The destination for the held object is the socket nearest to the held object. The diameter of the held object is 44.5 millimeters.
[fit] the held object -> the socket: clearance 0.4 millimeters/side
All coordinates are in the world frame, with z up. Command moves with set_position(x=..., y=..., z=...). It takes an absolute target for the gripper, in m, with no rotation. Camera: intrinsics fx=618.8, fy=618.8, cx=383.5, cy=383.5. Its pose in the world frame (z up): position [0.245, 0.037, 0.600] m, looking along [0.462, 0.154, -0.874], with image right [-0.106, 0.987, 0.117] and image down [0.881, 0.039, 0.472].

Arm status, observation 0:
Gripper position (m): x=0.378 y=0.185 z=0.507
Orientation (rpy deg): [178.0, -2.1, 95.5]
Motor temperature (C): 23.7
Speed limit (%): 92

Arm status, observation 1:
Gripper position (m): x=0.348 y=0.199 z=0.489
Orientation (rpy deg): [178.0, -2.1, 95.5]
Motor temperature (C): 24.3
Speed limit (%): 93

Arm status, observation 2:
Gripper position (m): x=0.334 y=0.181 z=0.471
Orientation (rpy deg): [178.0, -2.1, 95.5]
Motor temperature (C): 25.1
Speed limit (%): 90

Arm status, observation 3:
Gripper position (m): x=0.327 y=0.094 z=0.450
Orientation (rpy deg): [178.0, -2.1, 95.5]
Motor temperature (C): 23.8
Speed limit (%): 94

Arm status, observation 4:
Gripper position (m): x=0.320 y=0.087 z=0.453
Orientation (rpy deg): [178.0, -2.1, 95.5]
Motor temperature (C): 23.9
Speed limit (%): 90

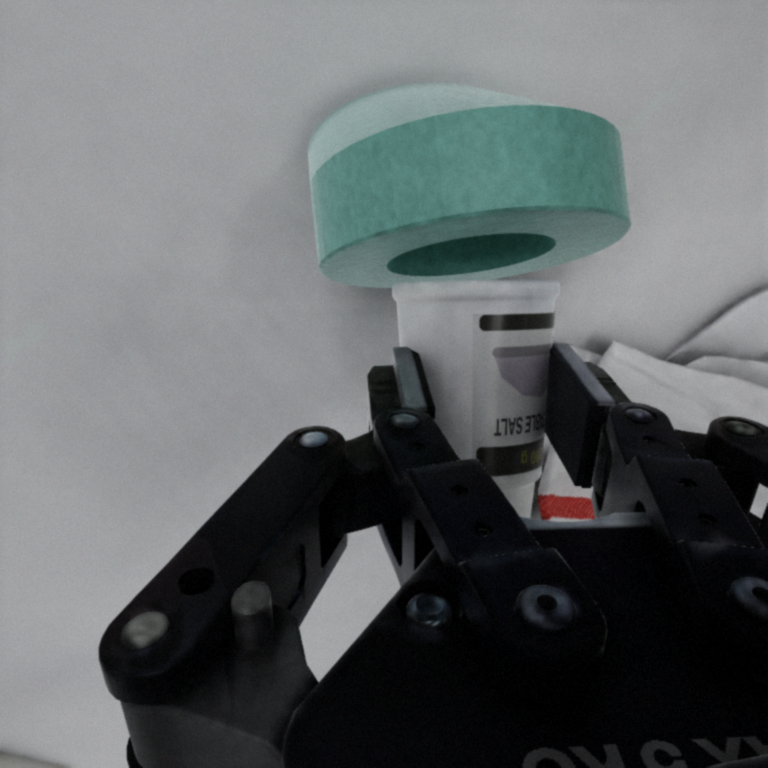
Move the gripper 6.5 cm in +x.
set_position(x=0.385, y=0.087, z=0.453)

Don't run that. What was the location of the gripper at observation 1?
x=0.348 y=0.199 z=0.489

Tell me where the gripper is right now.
x=0.320 y=0.087 z=0.453
